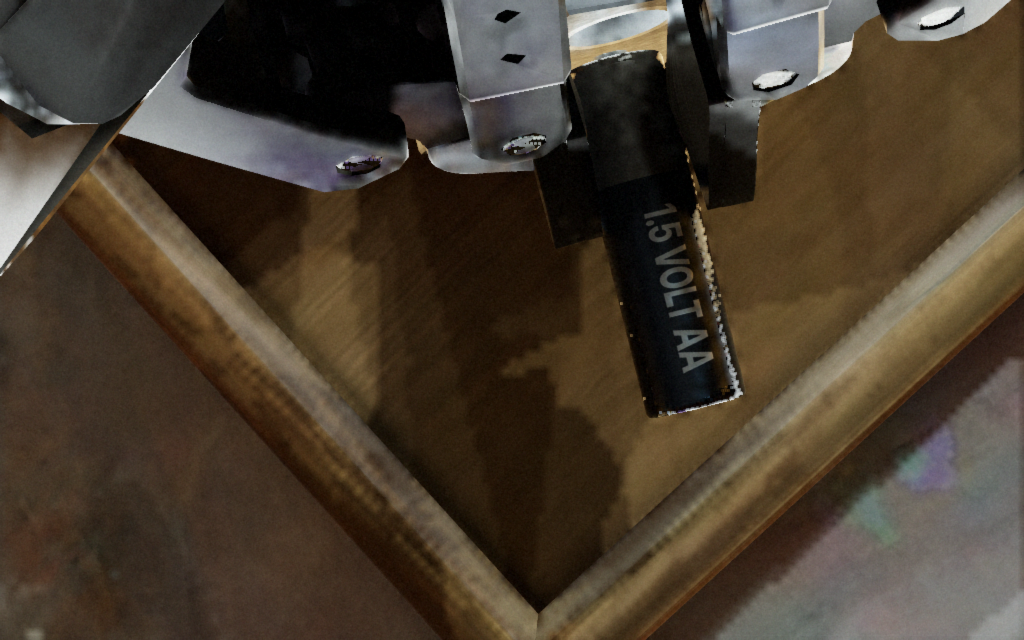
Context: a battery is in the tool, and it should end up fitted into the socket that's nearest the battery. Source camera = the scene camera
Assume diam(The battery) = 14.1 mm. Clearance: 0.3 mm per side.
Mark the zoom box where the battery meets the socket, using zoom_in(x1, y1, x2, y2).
zoom_in(400, 0, 920, 520)
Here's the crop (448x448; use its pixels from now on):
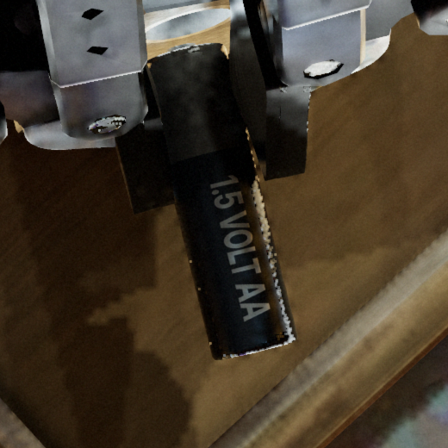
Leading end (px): (180, 47)
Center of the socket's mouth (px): (188, 24)
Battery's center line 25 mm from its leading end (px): (217, 197)
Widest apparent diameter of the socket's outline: 92 px
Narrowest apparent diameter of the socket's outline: 20 px
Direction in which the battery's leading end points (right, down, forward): [-0.24, -0.97, 0.04]
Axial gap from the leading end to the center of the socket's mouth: 3.1 mm
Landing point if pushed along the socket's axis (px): (175, 28)
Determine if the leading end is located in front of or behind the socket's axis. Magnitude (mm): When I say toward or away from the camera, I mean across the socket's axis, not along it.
0.3 mm behind
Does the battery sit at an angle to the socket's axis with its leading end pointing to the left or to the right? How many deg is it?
1 deg right
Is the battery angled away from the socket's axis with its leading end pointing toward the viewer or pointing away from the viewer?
Toward
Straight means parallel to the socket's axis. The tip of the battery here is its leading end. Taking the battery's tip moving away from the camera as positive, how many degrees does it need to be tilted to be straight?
3°
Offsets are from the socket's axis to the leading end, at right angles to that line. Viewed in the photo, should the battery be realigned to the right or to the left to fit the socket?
Right
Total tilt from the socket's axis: 3 deg
